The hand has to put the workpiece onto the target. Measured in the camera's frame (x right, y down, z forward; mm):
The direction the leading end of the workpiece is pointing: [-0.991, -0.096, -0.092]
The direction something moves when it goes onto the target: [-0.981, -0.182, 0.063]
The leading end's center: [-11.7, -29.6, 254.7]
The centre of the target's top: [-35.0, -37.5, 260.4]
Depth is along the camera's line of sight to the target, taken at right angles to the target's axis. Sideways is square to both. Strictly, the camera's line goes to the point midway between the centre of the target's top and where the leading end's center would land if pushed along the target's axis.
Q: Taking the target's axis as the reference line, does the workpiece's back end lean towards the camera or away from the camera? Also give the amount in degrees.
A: Away, 9.4 deg

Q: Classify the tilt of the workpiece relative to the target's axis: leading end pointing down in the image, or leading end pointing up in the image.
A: Down

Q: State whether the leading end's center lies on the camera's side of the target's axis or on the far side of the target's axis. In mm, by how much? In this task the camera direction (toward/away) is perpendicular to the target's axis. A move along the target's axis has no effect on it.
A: Camera's side, 5 mm

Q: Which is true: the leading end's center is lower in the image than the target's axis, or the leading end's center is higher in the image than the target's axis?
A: Lower
